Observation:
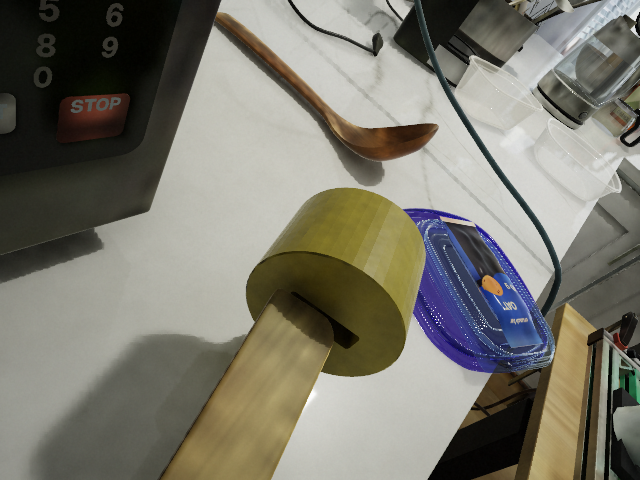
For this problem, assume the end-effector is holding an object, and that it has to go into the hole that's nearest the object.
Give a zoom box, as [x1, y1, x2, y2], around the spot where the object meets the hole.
[80, 120, 440, 480]
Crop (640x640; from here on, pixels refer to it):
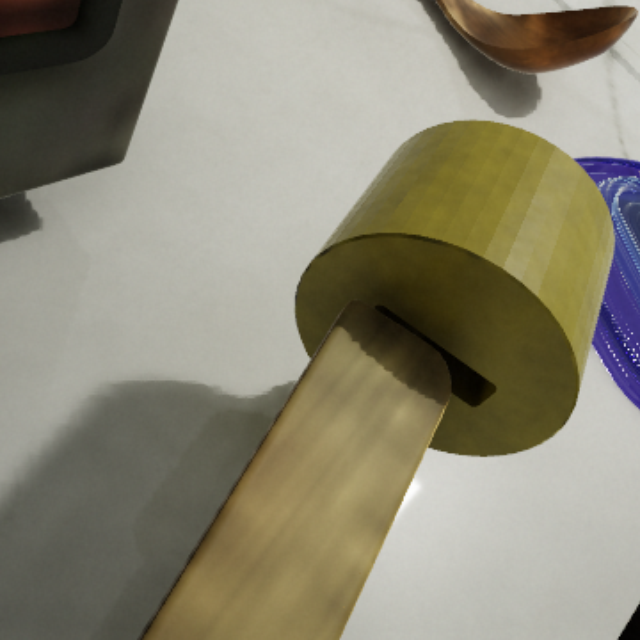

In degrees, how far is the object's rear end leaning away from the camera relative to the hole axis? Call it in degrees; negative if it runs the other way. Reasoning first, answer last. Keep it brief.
If it were straight, the object would be seen about 50° from end-on
It's seen about 47° from end-on
Its rear end leans 50 - 47 = 3° towards the camera, so its leading end points away from the camera
=> -3

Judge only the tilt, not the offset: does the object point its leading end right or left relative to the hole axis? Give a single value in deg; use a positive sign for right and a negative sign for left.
1

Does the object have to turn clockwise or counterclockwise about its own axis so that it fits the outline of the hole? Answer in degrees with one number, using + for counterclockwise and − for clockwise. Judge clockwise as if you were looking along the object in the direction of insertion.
1

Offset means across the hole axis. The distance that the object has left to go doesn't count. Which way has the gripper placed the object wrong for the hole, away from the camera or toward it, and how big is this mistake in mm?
Toward the camera, 6.0 mm.

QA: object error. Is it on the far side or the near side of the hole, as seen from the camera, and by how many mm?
Near side, 6.0 mm

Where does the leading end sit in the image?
(406, 336)

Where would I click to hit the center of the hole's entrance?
(427, 357)

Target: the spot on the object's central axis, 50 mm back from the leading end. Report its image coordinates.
(294, 533)

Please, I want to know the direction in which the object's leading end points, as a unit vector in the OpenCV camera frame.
[0.34, -0.51, 0.79]

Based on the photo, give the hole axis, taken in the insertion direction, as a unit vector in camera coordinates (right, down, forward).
[0.34, -0.56, 0.76]

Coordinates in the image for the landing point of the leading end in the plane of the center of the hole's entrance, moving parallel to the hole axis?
(410, 328)
